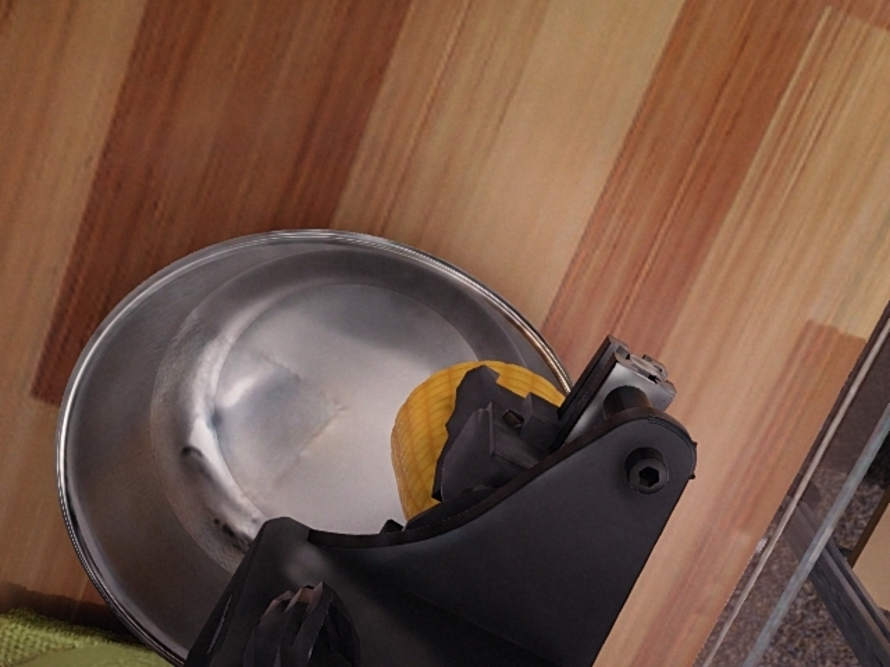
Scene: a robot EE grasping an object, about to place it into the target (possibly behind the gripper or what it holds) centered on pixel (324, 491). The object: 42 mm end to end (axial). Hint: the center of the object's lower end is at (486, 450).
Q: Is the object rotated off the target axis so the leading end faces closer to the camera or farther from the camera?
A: closer

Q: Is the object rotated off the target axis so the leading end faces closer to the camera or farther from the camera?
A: closer

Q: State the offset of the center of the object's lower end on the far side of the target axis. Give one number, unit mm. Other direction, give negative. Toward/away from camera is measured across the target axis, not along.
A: -18.6

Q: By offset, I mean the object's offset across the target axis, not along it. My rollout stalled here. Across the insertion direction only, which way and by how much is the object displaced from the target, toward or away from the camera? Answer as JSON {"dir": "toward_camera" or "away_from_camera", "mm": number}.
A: {"dir": "toward_camera", "mm": 18.6}
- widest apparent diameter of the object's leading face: 192 px
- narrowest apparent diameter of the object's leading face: 172 px
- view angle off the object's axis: 26°
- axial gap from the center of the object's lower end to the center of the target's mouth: 1.7 mm
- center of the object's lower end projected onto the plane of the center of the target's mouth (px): (486, 447)
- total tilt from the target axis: 5°
